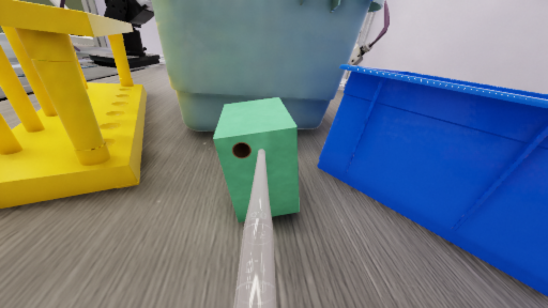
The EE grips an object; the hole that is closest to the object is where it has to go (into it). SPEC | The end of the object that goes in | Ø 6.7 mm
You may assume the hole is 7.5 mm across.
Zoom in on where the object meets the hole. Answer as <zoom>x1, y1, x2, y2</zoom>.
<zoom>200, 100, 310, 210</zoom>
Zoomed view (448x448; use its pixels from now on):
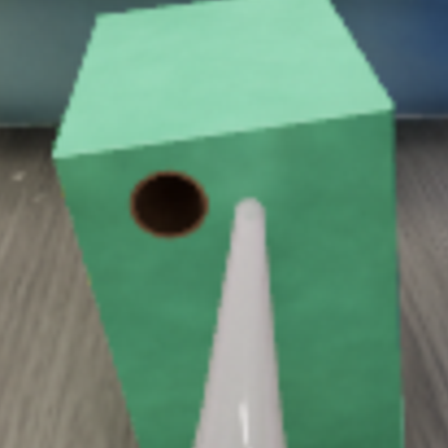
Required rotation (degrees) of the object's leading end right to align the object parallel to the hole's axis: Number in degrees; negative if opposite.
-5
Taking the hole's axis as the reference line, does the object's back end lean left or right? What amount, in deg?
Left, 5°
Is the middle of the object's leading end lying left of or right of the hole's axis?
Right
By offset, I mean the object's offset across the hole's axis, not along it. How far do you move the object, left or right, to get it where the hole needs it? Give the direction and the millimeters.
8.8 mm left
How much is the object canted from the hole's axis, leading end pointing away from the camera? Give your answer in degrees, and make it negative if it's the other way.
4
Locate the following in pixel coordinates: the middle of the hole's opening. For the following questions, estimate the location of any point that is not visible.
(169, 205)
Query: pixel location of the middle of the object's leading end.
(249, 211)
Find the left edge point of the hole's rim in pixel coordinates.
(134, 207)
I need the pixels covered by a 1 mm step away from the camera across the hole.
8.0
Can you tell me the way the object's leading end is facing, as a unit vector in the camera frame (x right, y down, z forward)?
[-0.04, -0.46, 0.89]
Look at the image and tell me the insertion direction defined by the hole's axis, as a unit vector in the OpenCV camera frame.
[-0.13, -0.51, 0.85]
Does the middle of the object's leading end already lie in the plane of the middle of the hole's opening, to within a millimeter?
Yes
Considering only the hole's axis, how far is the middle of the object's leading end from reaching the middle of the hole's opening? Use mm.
0.9 mm
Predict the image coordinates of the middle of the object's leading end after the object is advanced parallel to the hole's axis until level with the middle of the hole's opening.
(249, 207)
